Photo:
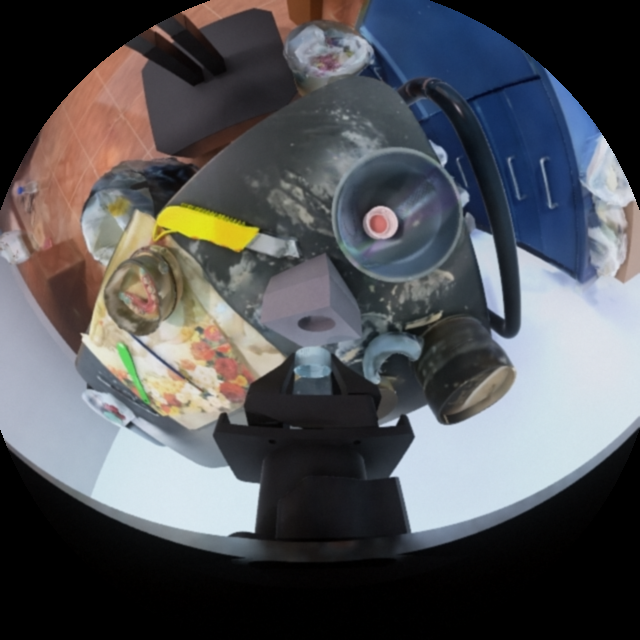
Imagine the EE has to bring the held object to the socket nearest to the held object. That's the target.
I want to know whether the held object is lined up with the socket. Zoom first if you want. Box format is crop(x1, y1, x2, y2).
crop(260, 300, 360, 400)
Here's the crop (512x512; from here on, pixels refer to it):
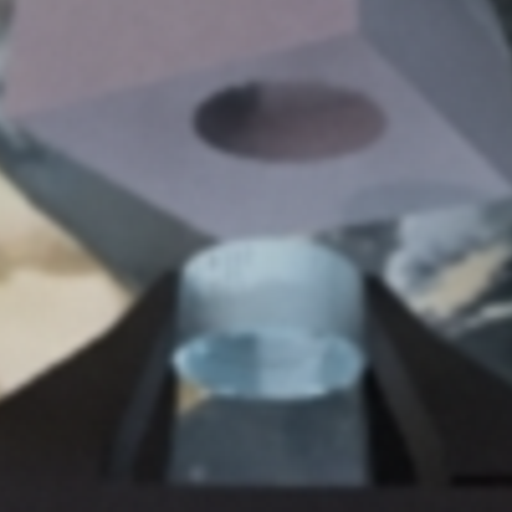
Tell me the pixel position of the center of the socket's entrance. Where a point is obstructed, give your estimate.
(289, 124)
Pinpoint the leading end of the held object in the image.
(270, 277)
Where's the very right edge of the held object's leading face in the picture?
(360, 277)
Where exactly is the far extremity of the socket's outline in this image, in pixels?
(288, 162)
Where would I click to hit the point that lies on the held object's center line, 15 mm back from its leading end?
(270, 359)
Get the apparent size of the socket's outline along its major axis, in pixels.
196 px
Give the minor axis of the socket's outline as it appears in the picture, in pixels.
82 px
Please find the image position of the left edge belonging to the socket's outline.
(191, 123)
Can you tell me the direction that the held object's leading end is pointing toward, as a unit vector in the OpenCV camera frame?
[-0.01, -0.83, 0.56]
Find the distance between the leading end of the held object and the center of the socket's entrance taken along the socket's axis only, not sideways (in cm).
2.56 cm
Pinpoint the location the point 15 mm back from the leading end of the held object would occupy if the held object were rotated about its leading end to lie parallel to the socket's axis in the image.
(269, 364)
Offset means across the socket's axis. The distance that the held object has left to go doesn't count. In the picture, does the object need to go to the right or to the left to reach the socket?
It needs to go to the right.
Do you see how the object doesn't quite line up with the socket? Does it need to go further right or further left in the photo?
It needs to go further right.
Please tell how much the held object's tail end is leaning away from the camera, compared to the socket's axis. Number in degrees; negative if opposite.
-9
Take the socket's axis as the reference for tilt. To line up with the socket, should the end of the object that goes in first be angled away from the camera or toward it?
toward
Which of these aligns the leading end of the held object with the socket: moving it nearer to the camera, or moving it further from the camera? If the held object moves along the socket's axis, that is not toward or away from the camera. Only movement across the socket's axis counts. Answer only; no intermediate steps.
nearer
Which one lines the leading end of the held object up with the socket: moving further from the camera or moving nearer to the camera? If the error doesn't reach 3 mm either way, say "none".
nearer
